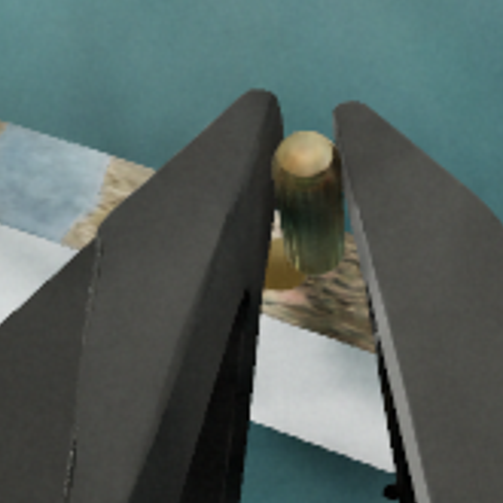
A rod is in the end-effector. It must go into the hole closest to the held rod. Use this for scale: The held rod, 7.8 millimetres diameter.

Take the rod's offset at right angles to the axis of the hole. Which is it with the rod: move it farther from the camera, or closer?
Move it farther from the camera, 2.1 mm.
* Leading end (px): (315, 255)
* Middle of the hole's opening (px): (280, 264)
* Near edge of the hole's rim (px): (282, 291)
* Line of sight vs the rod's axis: 27 degrees
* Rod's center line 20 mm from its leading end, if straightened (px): (311, 175)
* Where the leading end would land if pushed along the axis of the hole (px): (316, 275)
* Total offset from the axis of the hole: 5.2 mm
